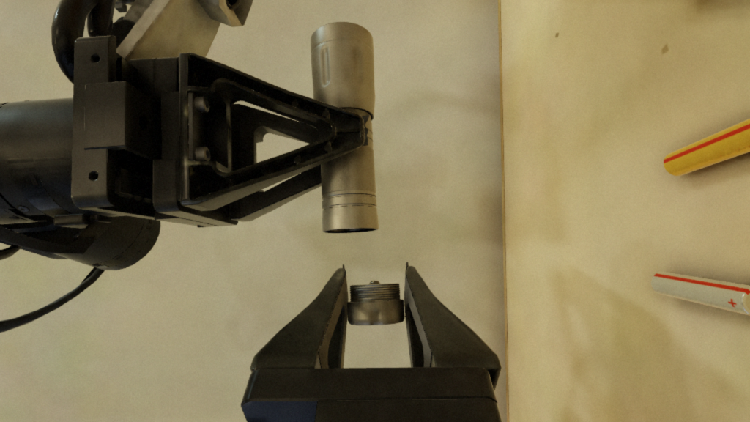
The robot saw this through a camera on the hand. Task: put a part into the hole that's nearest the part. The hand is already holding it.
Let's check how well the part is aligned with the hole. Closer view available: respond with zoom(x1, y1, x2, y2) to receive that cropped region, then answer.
zoom(280, 150, 450, 320)
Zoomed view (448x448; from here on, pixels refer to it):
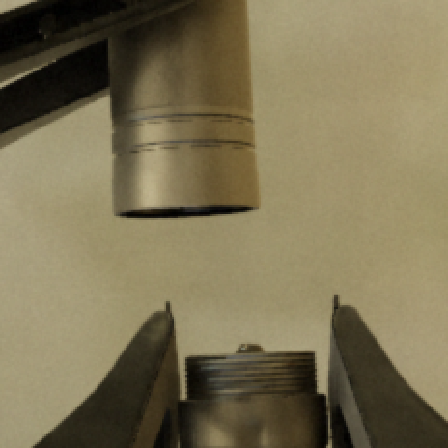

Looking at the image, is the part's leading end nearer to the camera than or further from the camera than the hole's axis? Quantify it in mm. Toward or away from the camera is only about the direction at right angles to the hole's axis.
Unclear from this view: probably between 2.0 mm nearer and 16.0 mm further. I'd look again from closer, or from another side.

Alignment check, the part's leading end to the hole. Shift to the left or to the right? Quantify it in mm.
left, 10.0 mm

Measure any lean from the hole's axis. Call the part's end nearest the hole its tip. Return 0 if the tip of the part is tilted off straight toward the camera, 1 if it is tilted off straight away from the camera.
1

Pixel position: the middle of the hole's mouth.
(187, 212)

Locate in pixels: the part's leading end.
(249, 342)

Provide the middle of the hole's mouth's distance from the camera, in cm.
17.8 cm

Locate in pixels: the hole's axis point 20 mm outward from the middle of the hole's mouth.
(192, 325)

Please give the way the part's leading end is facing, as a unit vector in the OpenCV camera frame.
[-0.04, -0.98, 0.21]

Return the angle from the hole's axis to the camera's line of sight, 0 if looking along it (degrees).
86°

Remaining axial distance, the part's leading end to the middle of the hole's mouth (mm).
23.9 mm

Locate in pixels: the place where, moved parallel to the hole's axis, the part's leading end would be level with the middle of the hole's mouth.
(242, 210)

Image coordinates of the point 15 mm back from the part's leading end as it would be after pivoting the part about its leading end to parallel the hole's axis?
(254, 428)
